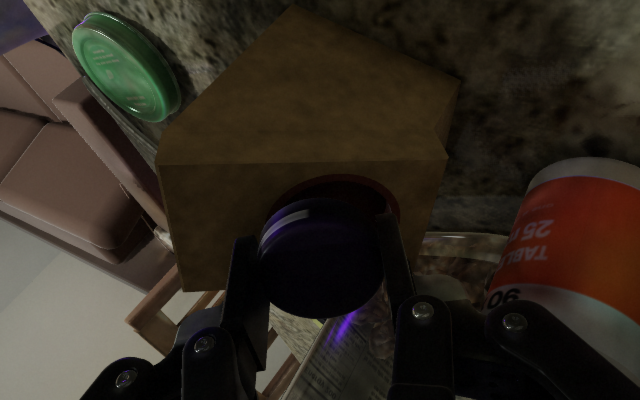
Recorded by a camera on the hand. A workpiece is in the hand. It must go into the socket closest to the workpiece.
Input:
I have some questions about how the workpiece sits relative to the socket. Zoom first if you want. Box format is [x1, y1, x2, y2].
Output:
[130, 90, 440, 400]
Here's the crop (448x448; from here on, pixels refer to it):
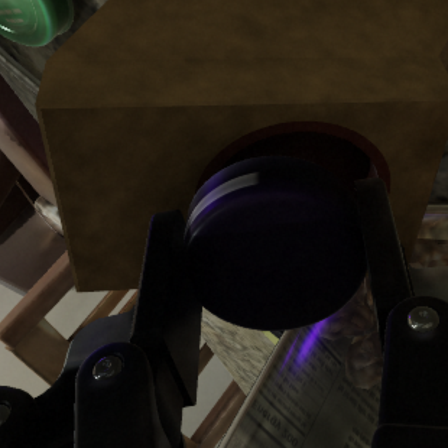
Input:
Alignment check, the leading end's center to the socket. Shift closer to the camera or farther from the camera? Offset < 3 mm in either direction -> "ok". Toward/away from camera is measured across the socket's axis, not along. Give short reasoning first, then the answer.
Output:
Leading end at (273, 226), socket at (293, 198)
Gap along the axis ≈ 9.4 mm
Pushed straight in, it lands at (269, 197)
Its miss has a component of 5.3 px closer to the camera
Scale that way ≈ 2.89 px/mm
Offset = 5.3 / 2.89 = 1.8 mm
Final answer: ok
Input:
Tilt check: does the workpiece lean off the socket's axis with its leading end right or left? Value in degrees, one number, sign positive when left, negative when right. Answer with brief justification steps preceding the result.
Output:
Leading end at (273, 226)
10 mm back along its center line: (274, 255)
If it were straight, that would be at (278, 259)
The difference has a component of 3.2 px left
At about 4.56 px/mm, that's 3.2 / 4.56 = 0.7 mm
Its tail end leans asin(0.7 / 10) = 4° that way, so its leading end points right
Final answer: -4
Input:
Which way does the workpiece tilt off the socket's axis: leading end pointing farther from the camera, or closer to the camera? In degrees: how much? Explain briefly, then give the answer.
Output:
If it were straight, the workpiece would be seen about 48° from end-on
It's seen about 40° from end-on
Its tail end leans 48 - 40 = 8° closer to the camera, so its leading end points farther from the camera
Final answer: Farther, 8°
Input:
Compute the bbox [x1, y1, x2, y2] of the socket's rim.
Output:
[207, 131, 378, 254]
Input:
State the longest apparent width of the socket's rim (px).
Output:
173 px
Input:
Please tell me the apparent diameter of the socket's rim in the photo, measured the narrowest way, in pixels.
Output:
120 px
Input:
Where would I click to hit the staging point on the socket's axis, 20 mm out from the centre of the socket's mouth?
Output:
(306, 262)
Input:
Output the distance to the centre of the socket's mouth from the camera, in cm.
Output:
16.0 cm
